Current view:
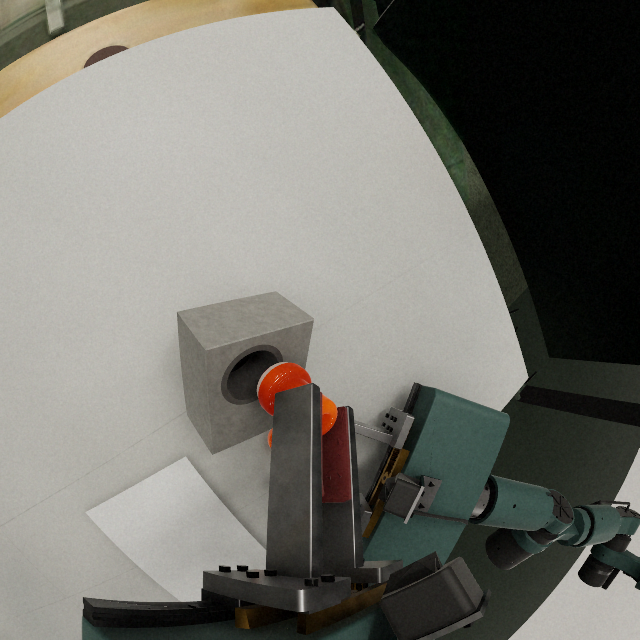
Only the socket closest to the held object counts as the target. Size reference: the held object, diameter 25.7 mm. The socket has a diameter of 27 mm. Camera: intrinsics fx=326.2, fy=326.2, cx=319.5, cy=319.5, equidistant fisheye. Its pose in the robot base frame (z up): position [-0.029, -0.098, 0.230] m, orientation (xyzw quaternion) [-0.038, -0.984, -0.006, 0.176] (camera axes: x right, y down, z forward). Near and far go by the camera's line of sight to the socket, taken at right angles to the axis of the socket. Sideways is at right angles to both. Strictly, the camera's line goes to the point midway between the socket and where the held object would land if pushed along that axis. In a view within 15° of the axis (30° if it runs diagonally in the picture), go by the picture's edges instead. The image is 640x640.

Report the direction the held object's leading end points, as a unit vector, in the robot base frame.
[0.30, -0.34, -0.89]
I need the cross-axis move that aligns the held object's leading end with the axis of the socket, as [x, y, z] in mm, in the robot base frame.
[9.7, -3.3, 6.5]
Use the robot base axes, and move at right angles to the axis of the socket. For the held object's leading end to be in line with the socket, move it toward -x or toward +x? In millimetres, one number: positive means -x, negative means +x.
-10
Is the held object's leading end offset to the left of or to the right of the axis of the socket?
right
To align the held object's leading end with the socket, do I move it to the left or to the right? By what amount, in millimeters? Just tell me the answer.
6 mm left
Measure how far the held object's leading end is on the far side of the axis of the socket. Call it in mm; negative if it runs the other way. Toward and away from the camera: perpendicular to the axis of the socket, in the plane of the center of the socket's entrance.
+11
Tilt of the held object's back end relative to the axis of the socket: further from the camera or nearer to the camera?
nearer
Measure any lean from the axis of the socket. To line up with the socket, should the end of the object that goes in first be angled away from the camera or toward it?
toward
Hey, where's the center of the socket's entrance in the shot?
(253, 376)
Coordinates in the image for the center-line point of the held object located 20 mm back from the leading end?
(301, 403)
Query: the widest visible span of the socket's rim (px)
60
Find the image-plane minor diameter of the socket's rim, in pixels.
39
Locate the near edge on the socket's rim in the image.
(238, 361)
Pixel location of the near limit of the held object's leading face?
(264, 369)
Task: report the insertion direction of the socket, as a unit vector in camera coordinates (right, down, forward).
[-0.65, -0.46, 0.61]
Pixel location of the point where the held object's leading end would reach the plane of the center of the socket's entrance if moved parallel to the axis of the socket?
(272, 378)
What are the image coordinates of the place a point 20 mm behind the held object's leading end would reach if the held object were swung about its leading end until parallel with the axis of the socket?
(303, 408)
